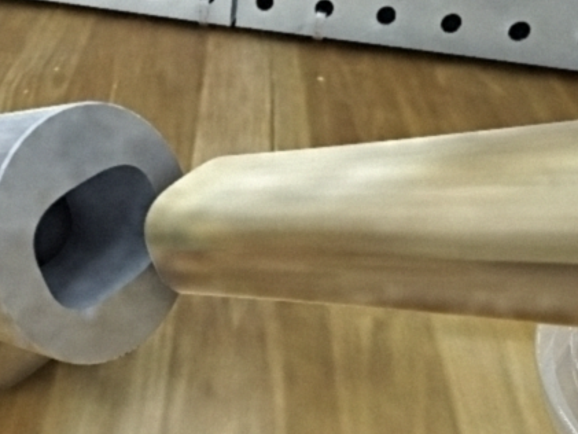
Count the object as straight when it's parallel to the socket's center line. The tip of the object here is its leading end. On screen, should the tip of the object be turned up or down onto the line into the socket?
up

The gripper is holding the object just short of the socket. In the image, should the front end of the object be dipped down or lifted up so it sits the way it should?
up

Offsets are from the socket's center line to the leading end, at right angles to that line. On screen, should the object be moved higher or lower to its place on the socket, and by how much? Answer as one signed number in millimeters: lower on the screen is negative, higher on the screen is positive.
-3.4 mm

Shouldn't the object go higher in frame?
No

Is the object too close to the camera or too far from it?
Too far

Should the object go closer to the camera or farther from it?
Closer

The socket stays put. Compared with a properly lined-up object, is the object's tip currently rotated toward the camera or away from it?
The tip is rotated 4° away from the camera.

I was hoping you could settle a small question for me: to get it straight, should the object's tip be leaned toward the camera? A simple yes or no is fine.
Yes

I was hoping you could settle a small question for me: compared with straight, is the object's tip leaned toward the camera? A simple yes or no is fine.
No
